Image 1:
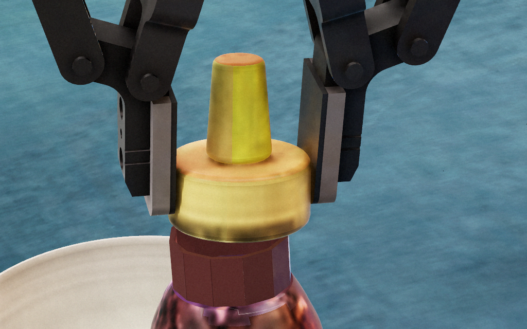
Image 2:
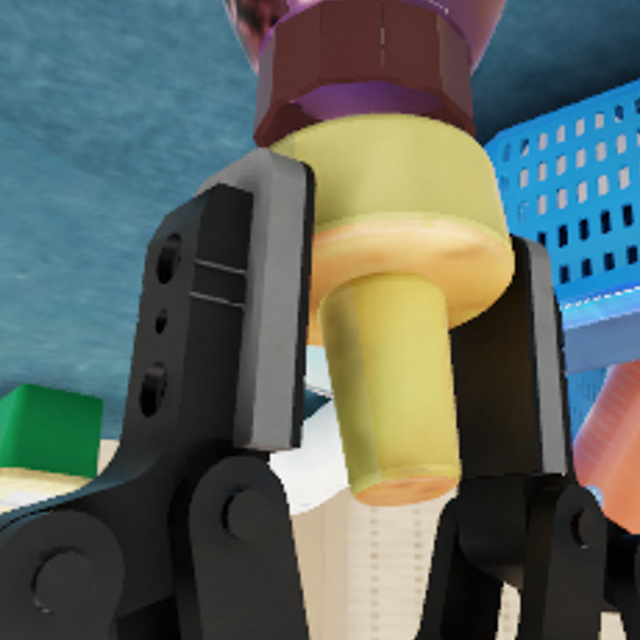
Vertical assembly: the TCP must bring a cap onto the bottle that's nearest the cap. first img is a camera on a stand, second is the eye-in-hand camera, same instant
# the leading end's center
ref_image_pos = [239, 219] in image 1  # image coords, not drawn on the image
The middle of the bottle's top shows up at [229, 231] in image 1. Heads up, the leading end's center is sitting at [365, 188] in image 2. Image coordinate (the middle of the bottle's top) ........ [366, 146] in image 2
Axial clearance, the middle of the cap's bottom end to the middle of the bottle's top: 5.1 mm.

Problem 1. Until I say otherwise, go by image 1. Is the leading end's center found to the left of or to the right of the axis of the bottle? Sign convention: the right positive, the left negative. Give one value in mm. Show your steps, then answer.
Leading end at [239, 219], bottle at [229, 231]
Gap along the axis ≈ 5.1 mm
Pushed straight on, it lands at [240, 235]
Its miss has a component of 10.9 px to the right
Scale that way ≈ 3.46 px/mm
Offset = 10.9 / 3.46 = 3.2 mm
Final answer: 3.2
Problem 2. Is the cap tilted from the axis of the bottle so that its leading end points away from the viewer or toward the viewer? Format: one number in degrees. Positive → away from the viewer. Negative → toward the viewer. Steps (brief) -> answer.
Leading end at [239, 219]
30 mm back along its center line: [238, 119]
If it were straight, that would be at [232, 123]
The difference has a component of 3.7 px away from the viewer
At about 1.34 px/mm, that's 3.7 / 1.34 = 2.8 mm
Its tail end leans asin(2.8 / 30) = 5° that way, so its leading end points toward the viewer
Final answer: -5
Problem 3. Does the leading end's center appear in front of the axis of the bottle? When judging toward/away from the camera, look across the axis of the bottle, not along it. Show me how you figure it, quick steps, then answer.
Image 1: leading end at [239, 219], bottle at [229, 231]
Image 2: leading end at [365, 188], bottle at [366, 146]
Let g be the gap along the axis, d the offset away from image 1's camera, and s the offset to the right in image 1
s ≈ 3.2 mm
In image 1 it looks 3.3 mm out along the axis: 0.9 g + 0.44 d = 3.3
In image 2 it looks 6.6 mm out along the axis: 0.82 g - 0.38 d + 0.43 s = 6.6
Solving: g = 5.1 mm, d = -2.8 mm
Final answer: Yes
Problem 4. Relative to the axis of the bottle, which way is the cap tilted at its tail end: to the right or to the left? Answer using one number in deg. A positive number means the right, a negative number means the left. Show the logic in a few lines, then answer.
Leading end at [239, 219]
30 mm back along its center line: [238, 119]
If it were straight, that would be at [232, 123]
The difference has a component of 6.8 px to the right
At about 3.56 px/mm, that's 6.8 / 3.56 = 1.9 mm
Its tail end leans asin(1.9 / 30) = 4° that way, so its leading end points to the left
Final answer: 4
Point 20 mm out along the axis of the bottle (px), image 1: [224, 168]
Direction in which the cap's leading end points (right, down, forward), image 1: [0.00, 0.95, 0.31]
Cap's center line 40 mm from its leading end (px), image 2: [399, 434]
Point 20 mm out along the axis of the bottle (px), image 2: [366, 258]
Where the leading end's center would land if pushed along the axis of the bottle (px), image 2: [365, 161]
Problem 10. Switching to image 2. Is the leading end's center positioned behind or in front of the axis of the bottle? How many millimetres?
Behind, 4.3 mm
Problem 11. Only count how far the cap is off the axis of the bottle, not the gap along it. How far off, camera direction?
4.3 mm too far from the camera.
